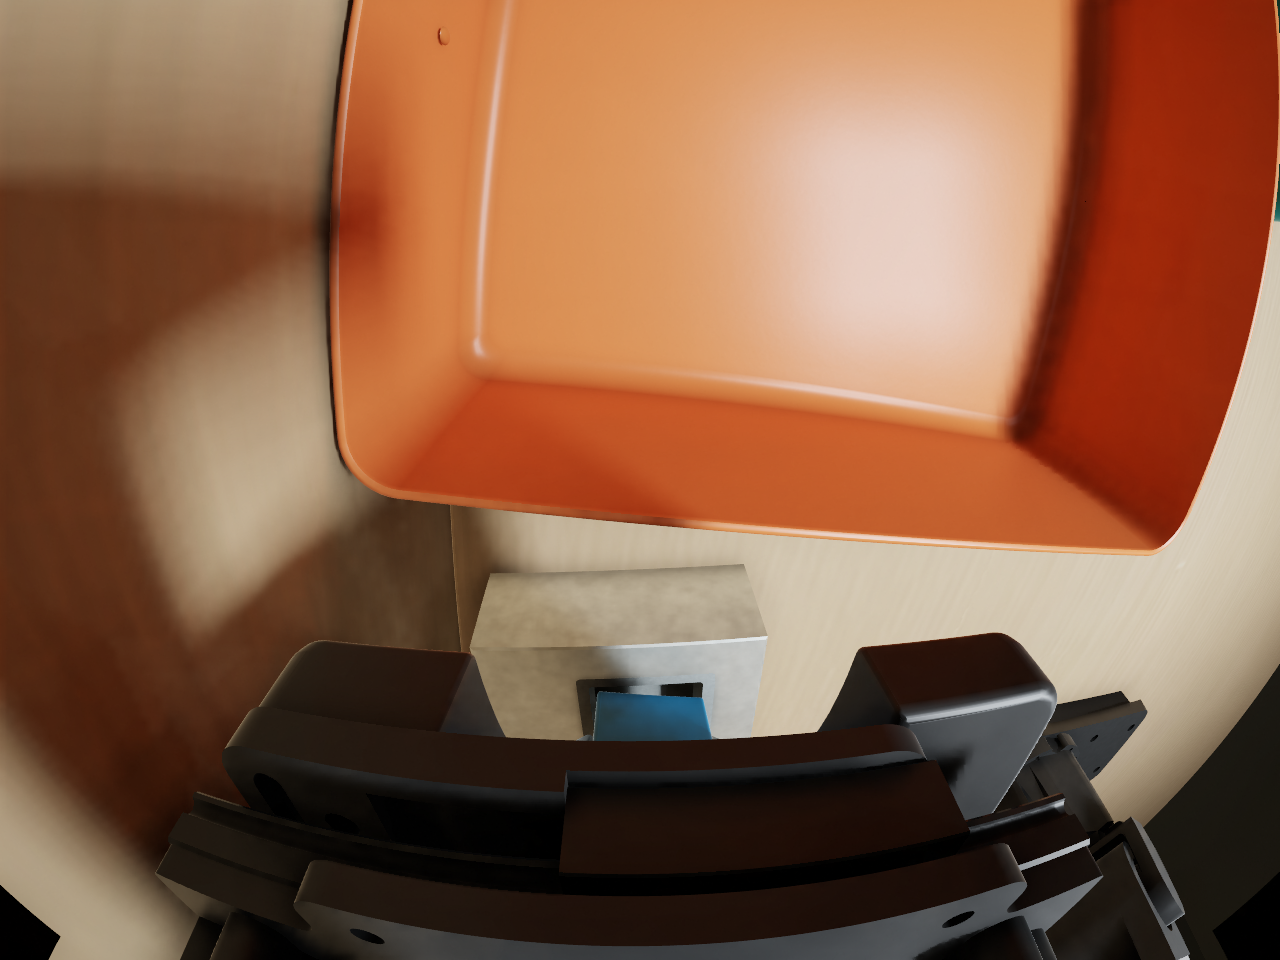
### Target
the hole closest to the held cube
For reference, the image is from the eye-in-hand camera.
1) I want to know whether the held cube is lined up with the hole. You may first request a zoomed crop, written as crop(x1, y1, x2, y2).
crop(530, 610, 770, 850)
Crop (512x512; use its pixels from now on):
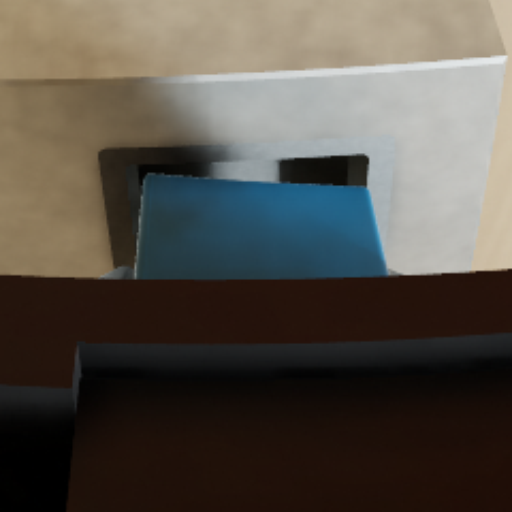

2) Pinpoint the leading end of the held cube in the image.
x=247, y=268

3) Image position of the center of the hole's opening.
x=249, y=235

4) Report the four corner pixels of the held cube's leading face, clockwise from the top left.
x=144, y=170, x=370, y=183, x=341, y=353, x=131, y=342

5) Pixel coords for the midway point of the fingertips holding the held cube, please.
x=240, y=292

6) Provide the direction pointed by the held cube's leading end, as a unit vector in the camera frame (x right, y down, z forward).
[-0.02, -0.17, 0.99]

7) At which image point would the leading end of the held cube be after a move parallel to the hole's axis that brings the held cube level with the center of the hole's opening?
x=244, y=222

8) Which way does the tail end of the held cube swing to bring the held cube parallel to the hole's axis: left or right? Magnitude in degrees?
0 degrees

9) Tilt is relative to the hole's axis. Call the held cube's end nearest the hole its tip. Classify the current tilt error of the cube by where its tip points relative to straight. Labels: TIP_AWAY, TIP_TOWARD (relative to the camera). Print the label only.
TIP_AWAY

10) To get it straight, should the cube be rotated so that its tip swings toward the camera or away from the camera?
Toward the camera

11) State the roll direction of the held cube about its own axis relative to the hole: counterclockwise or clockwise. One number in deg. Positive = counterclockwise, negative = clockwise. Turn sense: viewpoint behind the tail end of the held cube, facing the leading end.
-7

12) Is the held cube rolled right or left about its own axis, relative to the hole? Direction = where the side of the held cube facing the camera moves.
Right

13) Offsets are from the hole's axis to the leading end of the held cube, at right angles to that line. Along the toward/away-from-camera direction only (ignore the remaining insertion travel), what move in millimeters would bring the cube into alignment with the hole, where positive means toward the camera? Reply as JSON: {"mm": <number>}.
{"mm": -3.0}

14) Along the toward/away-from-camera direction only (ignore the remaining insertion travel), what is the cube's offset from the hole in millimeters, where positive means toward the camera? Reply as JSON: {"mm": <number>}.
{"mm": 3.0}
